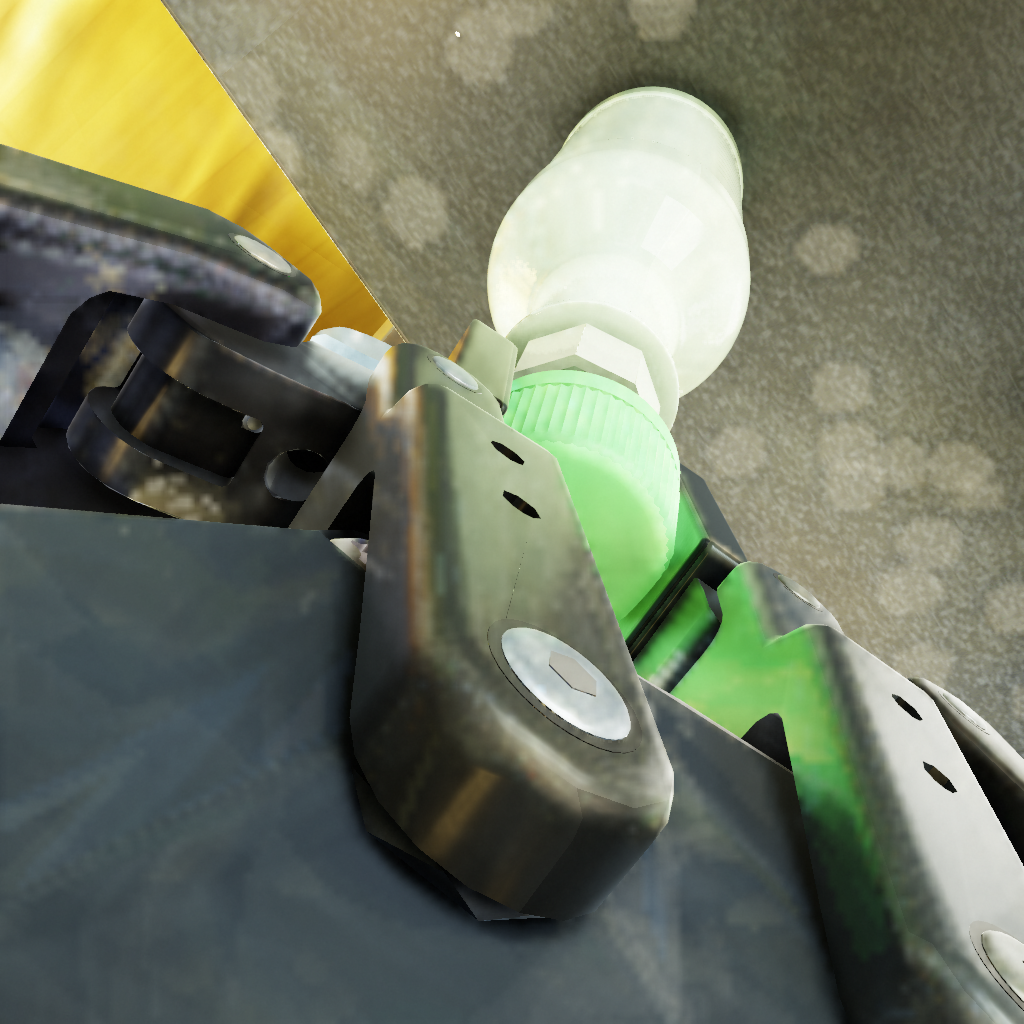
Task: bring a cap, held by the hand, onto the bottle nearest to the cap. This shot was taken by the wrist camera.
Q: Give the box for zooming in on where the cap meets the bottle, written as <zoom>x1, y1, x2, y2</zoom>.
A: <zoom>390, 260, 720, 590</zoom>
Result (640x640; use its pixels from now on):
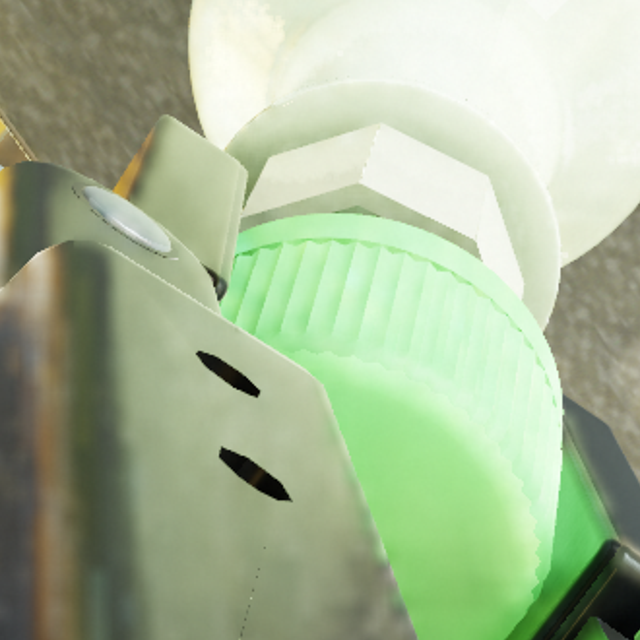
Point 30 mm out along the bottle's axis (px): [278, 568]
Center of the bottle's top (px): [349, 338]
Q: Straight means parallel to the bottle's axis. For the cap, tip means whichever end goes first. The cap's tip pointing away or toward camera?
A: toward
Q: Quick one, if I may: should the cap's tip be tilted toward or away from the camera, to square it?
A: Away
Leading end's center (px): [346, 407]
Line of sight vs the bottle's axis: 24.7 deg
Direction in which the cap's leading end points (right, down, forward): [0.17, -0.54, 0.83]
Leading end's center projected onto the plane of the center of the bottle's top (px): [365, 342]
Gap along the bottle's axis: 10 mm
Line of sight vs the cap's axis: 31.3 deg
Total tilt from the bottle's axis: 4.9 deg
